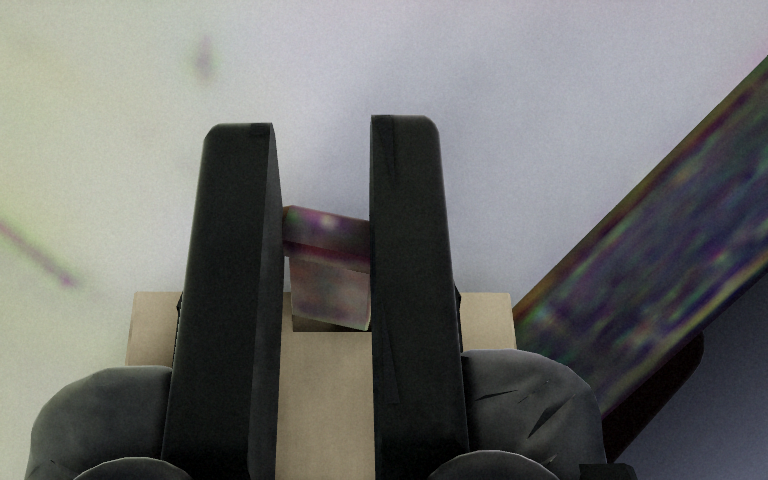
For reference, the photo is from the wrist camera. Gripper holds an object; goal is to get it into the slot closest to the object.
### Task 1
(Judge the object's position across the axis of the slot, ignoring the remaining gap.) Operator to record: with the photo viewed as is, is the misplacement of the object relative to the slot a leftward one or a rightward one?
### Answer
Leftward
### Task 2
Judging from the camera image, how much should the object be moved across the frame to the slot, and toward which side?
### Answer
0.7 mm toward the right
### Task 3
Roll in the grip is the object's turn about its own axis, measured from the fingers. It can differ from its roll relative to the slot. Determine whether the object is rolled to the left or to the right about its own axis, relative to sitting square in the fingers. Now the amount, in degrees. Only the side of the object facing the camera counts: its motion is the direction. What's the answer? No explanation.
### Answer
Left, 14 degrees
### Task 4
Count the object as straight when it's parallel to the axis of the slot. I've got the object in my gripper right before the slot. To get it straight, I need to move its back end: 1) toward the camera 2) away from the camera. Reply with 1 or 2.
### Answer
1
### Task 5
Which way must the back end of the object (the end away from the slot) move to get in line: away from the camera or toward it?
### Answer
Toward it
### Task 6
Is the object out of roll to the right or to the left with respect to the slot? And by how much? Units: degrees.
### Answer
Left, 15 degrees
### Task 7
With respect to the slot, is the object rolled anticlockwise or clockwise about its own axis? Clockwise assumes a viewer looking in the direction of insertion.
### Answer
Clockwise
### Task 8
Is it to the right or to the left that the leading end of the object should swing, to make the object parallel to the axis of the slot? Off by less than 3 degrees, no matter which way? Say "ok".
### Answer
ok
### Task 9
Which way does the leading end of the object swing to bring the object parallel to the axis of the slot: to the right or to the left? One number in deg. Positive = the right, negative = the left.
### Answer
-1
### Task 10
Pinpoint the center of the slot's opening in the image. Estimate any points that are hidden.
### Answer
[336, 320]
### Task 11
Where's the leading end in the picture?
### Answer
[330, 317]
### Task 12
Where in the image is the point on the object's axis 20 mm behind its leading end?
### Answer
[331, 225]
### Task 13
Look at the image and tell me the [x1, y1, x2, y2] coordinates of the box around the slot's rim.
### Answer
[291, 308, 380, 332]
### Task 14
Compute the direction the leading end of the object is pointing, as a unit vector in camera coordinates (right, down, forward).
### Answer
[-0.05, 0.58, 0.81]
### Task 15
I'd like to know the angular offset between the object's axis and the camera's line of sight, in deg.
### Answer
31 degrees
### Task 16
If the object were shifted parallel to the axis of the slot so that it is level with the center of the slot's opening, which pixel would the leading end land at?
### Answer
[330, 321]
